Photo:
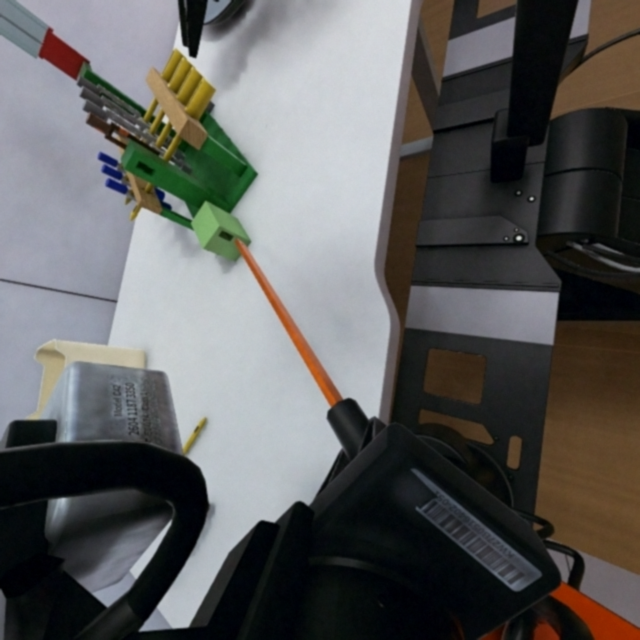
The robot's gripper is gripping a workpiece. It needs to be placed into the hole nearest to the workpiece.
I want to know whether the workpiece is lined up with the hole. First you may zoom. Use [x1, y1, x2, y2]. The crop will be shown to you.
[180, 190, 280, 290]
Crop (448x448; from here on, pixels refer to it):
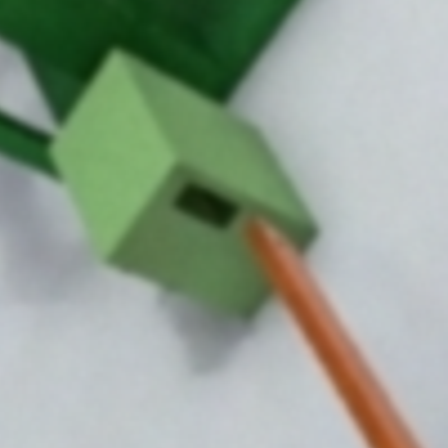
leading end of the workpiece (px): (257, 220)
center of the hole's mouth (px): (206, 206)
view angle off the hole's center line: 39 degrees
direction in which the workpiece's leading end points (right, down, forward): [-0.44, -0.60, 0.67]
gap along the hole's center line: 14.7 mm
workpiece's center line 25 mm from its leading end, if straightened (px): (289, 277)
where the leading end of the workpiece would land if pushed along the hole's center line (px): (239, 188)
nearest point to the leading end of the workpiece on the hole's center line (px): (224, 238)
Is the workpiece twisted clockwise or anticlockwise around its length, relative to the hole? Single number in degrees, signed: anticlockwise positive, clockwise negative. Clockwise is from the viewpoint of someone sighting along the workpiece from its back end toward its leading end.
-8
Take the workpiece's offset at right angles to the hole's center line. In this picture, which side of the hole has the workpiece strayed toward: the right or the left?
It has strayed toward the right.
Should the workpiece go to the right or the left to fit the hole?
It should go to the left.
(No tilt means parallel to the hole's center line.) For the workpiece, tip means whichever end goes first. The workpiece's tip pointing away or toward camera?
away
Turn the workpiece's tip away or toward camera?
toward
